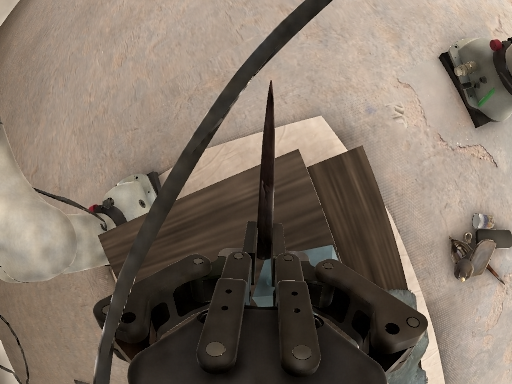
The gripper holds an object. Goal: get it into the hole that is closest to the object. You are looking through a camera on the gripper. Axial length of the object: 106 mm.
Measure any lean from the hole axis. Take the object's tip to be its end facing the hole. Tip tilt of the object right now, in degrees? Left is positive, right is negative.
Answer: +25.0°
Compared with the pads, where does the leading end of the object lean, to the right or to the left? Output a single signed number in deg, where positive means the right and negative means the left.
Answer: -0.6
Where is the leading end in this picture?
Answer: (263, 255)
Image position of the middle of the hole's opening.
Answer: (276, 277)
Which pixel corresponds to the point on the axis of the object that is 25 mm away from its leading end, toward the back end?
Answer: (265, 222)
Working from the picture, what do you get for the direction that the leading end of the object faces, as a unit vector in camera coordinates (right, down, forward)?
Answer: [-0.03, 0.91, 0.41]
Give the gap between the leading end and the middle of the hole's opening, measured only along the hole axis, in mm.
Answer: 22
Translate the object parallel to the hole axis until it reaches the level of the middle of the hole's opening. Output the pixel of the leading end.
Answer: (276, 277)
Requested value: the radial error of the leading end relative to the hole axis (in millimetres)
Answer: 0
